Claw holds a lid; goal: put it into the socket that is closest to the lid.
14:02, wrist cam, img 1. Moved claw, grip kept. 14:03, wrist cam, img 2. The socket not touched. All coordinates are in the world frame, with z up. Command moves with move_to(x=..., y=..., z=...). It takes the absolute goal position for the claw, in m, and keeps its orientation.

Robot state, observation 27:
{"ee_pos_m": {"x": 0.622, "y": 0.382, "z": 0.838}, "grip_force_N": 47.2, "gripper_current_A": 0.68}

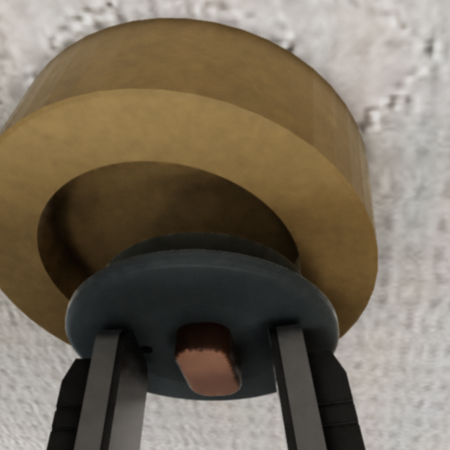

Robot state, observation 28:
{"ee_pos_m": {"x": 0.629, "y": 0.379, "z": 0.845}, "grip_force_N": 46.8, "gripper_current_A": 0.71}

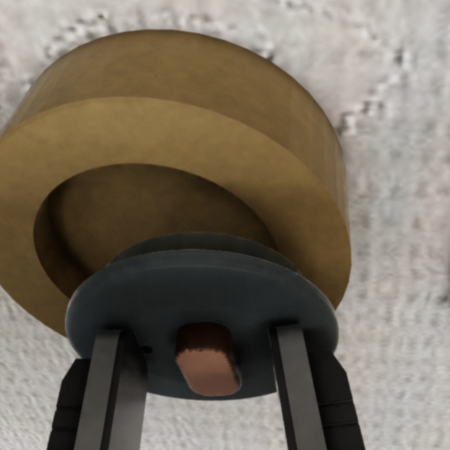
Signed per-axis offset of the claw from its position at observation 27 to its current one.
{"x": 0.007, "y": -0.003, "z": 0.007}

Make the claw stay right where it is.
move_to(x=0.629, y=0.379, z=0.845)
